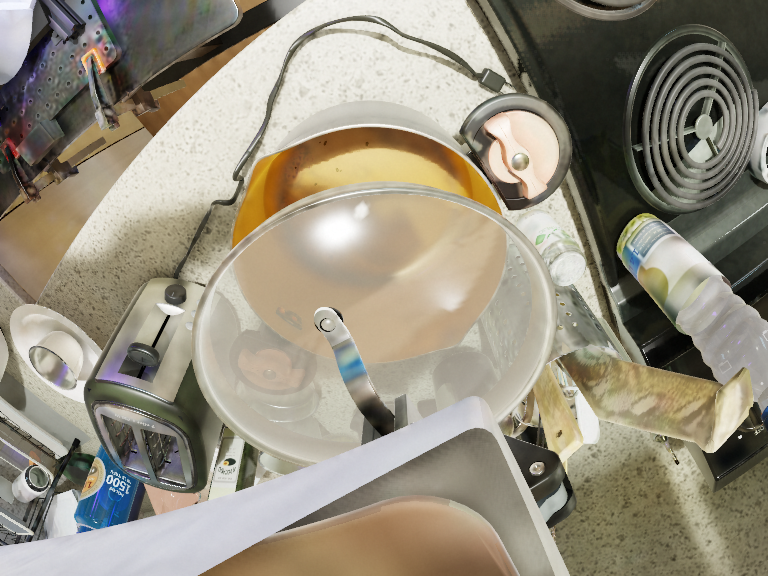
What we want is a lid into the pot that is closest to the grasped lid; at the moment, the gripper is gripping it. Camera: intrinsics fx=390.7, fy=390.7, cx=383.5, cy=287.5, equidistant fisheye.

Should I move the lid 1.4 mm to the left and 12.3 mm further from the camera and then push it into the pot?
Not yet. That move goes the wrong way. Swing the lid's rear end 6 degrees to the left and 3 degrees further from the camera, pivoting on its leading end. Move the lid 1.4 mm to the left and 12.3 mm nearer to the camera. Then push it straight in.
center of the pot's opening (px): (371, 266)
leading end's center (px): (377, 344)
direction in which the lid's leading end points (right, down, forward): [-0.15, -0.54, 0.83]
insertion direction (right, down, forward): [-0.05, -0.58, 0.81]
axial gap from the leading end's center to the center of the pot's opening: 75.4 mm
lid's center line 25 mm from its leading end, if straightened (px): (379, 373)
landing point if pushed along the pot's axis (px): (373, 278)
